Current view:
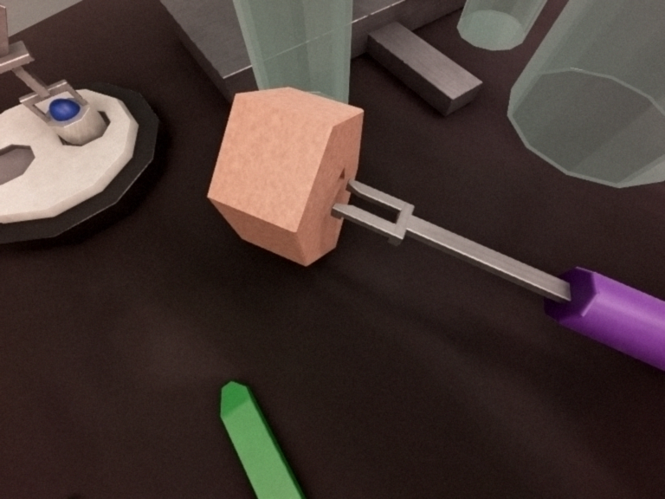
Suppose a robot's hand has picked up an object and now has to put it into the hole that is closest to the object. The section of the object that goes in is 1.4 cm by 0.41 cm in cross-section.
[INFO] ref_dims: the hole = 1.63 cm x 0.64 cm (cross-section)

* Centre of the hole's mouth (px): [334, 192]
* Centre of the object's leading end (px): [340, 196]
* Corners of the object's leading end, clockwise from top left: [349, 177], [347, 186], [329, 216], [331, 207]
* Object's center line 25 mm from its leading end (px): [416, 229]
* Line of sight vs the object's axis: 81 deg
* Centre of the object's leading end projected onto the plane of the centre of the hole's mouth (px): [333, 193]
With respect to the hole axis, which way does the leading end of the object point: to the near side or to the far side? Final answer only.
Near side
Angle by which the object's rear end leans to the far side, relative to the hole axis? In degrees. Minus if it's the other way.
4
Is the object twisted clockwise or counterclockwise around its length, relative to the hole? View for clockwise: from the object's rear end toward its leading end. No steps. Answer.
Clockwise
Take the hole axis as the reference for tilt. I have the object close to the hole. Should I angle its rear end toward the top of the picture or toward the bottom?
Top
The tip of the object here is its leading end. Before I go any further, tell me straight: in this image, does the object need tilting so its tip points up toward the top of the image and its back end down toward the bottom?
No
